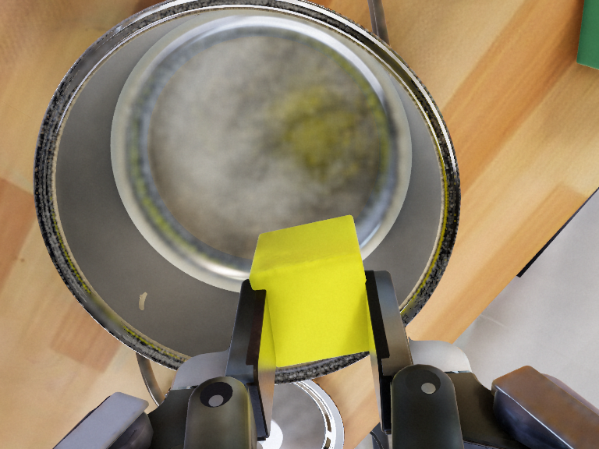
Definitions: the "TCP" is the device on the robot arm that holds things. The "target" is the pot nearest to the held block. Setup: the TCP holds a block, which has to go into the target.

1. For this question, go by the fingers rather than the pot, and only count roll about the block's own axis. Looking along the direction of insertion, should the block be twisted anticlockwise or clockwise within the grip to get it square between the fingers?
clockwise
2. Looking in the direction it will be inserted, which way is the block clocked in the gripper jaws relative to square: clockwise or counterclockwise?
Counterclockwise
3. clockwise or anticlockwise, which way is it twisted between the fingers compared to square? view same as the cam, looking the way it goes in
anticlockwise
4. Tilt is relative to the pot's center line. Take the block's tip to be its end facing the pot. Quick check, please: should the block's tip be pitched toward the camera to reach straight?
Yes
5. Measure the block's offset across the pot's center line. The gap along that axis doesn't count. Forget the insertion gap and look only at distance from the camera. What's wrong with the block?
Too far from the camera.
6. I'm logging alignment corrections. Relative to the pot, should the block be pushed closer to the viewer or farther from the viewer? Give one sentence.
It should be pushed closer to the viewer.
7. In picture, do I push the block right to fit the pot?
No
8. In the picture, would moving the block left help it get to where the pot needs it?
Yes
